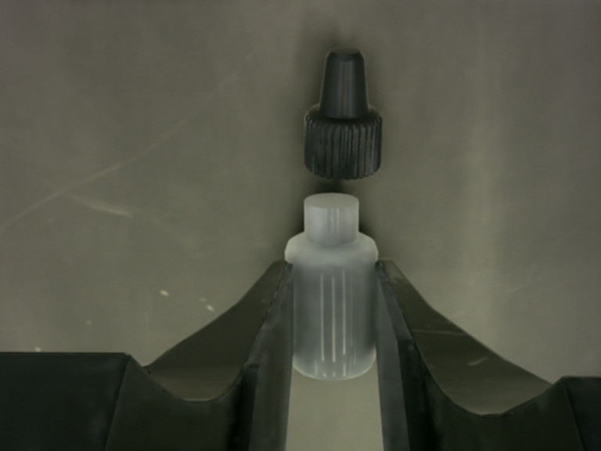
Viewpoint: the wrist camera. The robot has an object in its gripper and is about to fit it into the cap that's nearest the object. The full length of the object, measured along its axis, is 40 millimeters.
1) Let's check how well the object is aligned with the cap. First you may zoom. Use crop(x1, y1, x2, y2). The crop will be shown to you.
crop(130, 40, 480, 390)
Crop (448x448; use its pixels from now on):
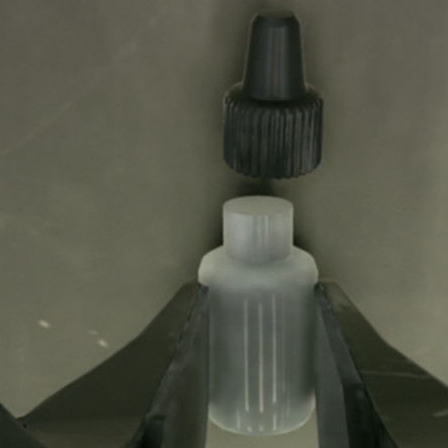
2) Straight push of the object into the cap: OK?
No. Tilt the object's tail end 12° further from the camera, pivoting on its leading end. Move the object 2.1 mm to the right and 2.9 mm nearer to the camera. Then guide it straight in.
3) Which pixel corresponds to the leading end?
(257,205)
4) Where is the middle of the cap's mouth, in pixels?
(271,160)
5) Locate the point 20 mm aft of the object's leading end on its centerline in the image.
(257,313)
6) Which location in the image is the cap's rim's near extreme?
(271,178)
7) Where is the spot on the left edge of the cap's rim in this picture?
(231,159)
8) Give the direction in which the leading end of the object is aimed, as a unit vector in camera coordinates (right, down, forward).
[-0.01, -0.95, -0.32]
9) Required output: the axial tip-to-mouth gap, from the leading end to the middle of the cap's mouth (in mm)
10.0
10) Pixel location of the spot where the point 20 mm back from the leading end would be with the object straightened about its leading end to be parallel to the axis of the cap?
(255,301)
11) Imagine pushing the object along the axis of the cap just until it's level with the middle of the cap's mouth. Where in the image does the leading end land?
(259,152)
